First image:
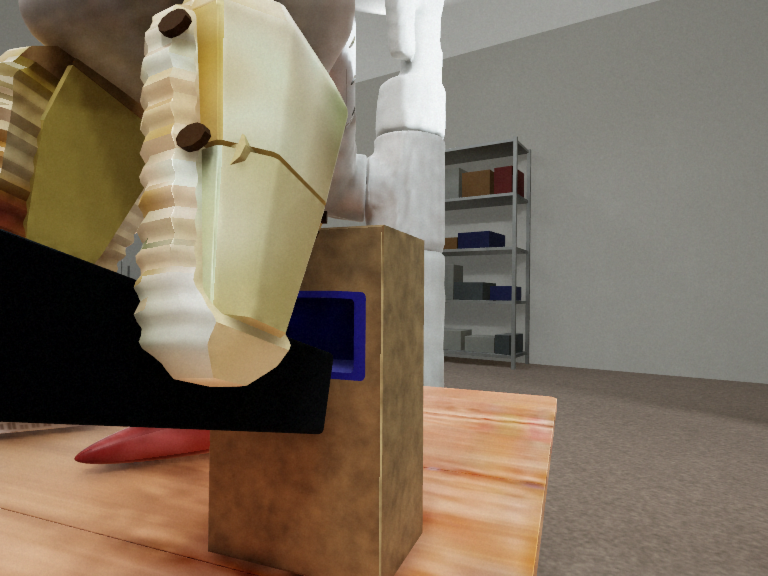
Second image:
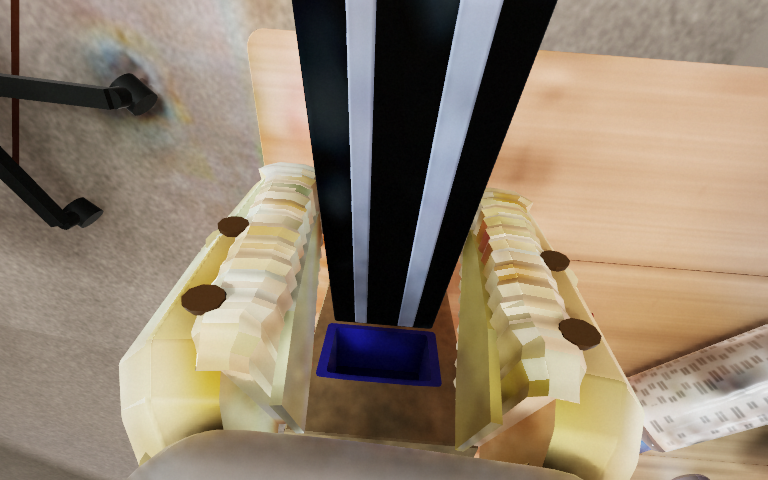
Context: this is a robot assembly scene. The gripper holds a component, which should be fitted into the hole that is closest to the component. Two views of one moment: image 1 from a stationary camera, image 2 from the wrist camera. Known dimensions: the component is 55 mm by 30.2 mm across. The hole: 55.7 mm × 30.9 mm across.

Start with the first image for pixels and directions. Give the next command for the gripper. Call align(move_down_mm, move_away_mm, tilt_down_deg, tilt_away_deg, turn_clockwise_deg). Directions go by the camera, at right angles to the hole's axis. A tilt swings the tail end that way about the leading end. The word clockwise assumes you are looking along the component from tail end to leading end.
align(-19.7, -4.6, 15, 4, 0)
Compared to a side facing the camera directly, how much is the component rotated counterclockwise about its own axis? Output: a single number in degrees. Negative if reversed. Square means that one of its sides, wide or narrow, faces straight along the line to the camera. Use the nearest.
4
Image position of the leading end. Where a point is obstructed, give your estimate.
(268, 387)
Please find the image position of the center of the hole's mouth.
(295, 333)
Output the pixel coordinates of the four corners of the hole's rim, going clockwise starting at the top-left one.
(242, 296), (354, 297), (353, 373), (241, 365)
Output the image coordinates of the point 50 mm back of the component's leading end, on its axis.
(175, 370)
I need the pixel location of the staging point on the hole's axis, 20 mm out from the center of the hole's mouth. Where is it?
(267, 336)
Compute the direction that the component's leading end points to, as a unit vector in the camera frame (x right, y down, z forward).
[0.35, 0.29, 0.89]
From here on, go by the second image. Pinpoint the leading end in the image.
(384, 302)
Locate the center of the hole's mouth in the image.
(380, 352)
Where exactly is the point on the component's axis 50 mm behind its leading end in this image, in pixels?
(391, 247)
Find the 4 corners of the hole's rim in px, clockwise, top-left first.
(336, 327), (427, 335), (431, 382), (325, 372)
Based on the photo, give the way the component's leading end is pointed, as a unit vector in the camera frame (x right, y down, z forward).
[-0.06, 0.67, 0.74]
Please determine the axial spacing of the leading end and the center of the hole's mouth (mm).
19.0 mm
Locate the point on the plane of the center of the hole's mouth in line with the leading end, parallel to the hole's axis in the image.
(382, 325)
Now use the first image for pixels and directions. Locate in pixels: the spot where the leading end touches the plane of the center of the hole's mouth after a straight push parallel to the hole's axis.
(294, 380)
